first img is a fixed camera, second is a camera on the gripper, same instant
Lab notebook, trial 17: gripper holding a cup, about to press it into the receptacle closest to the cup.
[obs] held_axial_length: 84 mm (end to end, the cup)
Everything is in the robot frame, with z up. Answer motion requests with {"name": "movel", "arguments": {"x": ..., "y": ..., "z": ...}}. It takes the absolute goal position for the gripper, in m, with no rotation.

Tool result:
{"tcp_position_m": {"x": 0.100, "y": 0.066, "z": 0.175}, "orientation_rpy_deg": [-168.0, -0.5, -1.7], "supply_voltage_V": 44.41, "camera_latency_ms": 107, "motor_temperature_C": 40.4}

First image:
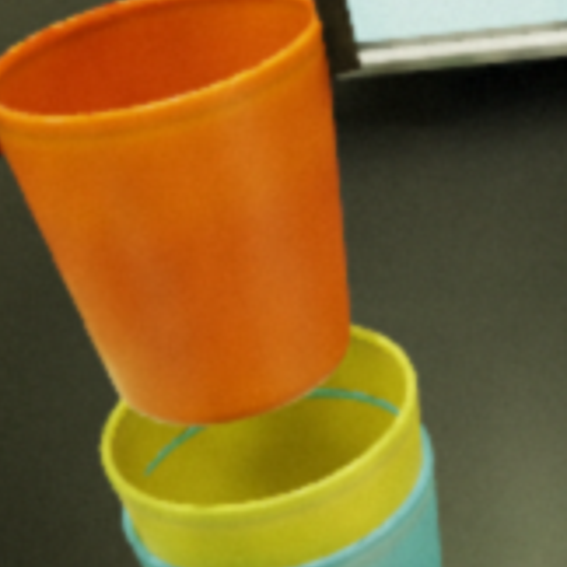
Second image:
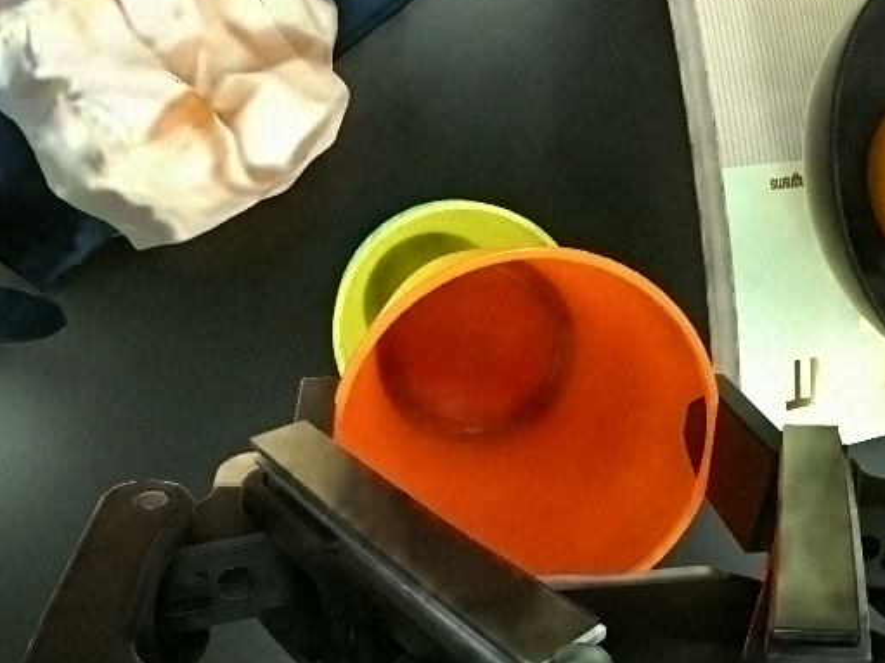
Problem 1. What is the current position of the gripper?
{"x": 0.100, "y": 0.066, "z": 0.175}
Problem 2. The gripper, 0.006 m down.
{"name": "movel", "arguments": {"x": 0.100, "y": 0.066, "z": 0.169}}
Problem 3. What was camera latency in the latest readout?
107 ms
